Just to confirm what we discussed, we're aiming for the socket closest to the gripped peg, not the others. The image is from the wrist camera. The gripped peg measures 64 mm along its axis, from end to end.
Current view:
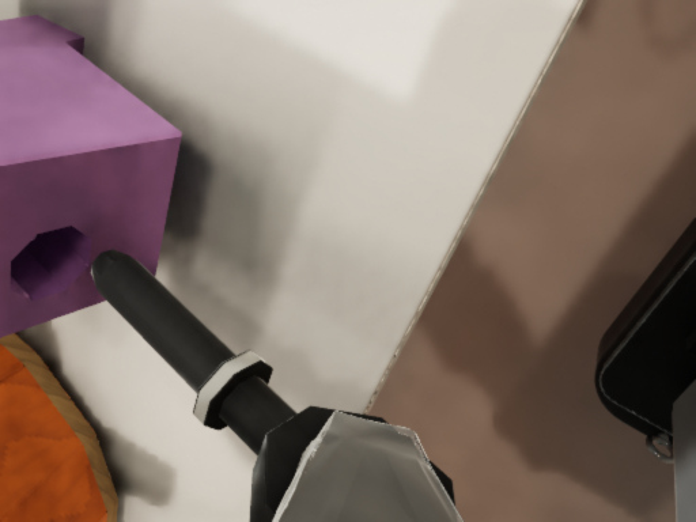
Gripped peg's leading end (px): [104, 262]
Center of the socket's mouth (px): [52, 263]
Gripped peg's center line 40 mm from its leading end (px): [281, 437]
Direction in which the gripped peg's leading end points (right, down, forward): [-0.72, -0.56, 0.41]
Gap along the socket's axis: 3.8 mm
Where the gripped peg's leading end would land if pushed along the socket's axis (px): [90, 248]

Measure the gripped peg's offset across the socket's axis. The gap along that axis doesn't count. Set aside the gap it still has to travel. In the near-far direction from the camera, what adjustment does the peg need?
Move it nearer the camera.

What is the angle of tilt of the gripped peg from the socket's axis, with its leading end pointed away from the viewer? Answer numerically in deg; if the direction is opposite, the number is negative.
0

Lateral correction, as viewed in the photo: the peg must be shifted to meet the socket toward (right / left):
Left
